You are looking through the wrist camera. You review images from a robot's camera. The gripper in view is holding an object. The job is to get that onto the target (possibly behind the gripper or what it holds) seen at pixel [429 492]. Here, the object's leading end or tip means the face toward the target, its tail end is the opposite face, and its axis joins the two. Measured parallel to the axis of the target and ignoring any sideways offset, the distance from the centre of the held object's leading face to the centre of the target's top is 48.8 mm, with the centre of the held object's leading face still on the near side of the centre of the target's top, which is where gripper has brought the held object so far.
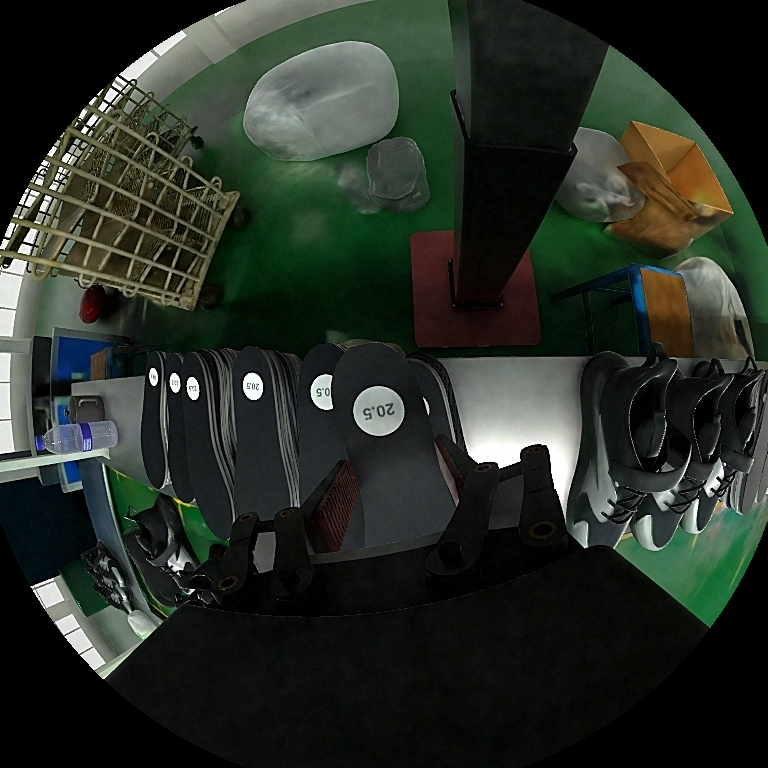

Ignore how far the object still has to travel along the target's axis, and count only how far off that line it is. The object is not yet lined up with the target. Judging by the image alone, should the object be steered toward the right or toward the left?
Toward the right
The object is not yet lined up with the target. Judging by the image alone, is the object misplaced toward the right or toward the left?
Toward the left
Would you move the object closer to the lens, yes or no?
No
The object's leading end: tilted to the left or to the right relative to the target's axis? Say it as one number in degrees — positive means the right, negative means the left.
-13.9
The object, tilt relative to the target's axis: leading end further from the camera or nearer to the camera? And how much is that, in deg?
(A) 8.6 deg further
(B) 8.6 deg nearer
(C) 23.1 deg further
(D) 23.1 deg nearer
B
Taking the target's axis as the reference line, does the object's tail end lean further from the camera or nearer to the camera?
Further
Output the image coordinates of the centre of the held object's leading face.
[409, 507]
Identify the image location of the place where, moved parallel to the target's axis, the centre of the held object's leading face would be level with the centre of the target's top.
[416, 484]
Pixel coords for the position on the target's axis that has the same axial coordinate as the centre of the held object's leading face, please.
[424, 517]
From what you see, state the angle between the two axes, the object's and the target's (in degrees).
16.3 deg
